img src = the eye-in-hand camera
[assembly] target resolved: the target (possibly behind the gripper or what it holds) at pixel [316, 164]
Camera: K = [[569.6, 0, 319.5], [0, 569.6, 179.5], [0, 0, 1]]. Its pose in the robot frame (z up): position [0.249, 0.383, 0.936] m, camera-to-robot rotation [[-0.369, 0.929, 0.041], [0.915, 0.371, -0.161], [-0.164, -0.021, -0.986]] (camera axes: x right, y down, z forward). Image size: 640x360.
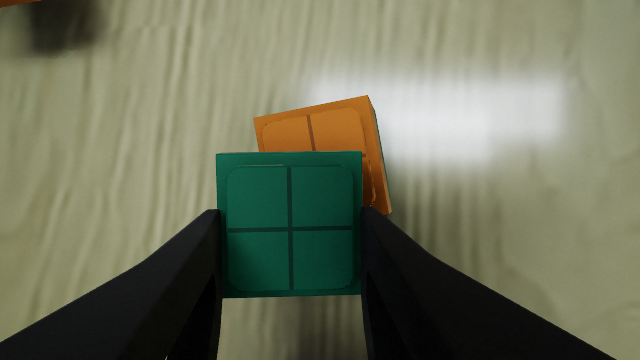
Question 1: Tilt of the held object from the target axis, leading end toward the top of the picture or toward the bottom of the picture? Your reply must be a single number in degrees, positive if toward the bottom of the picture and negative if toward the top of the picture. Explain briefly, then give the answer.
Leading end at (291, 219)
10 mm back along its center line: (290, 225)
If it were straight, that would be at (281, 221)
The difference has a component of 4.5 px toward the bottom of the picture
At about 4.63 px/mm, that's 4.5 / 4.63 = 1.0 mm
Its back end leans asin(1.0 / 10) = 6° that way, so its leading end points toward the top of the picture
Answer: -6
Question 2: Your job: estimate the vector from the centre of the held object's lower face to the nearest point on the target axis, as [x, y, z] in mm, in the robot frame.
[-13.9, -1.7, 0.0]
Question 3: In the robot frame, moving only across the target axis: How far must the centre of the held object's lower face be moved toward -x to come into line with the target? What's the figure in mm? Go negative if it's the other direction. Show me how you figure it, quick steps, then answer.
Move to the right ≈ 3.6 mm, along [-0.37, 0.93, 0.00]
Move toward the bottom of the picture ≈ -13.5 mm, along [0.93, 0.37, 0.00]
x: 3.6 × -0.37 + -13.5 × 0.93 = -13.9 mm
Answer: 13.9
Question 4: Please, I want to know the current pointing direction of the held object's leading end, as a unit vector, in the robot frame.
[-0.01, -0.22, -0.97]
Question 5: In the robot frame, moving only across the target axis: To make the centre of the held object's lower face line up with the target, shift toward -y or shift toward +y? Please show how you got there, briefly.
Move to the right ≈ 3.6 mm, along [-0.37, 0.93, 0.00]
Move toward the bottom of the picture ≈ -13.5 mm, along [0.93, 0.37, 0.00]
y: 3.6 × 0.93 + -13.5 × 0.37 = -1.6 mm
Answer: -y
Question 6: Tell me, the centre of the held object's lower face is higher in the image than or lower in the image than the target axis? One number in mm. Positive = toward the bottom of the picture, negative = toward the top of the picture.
13.5
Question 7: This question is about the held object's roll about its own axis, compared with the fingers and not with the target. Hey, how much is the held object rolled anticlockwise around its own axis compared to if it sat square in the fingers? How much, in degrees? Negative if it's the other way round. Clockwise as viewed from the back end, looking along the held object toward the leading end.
0
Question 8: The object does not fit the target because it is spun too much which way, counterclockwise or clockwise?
clockwise
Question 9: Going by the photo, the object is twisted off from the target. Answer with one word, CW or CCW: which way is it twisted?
CW
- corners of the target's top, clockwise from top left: (258, 123), (358, 102), (377, 207), (275, 224)
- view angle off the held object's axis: 8 degrees
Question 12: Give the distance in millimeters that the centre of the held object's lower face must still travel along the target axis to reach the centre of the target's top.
Hard to tell from nearly end-on: probably 3 to 18 mm. A look from the side would help.
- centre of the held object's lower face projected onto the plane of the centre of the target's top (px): (302, 216)
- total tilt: 13 degrees
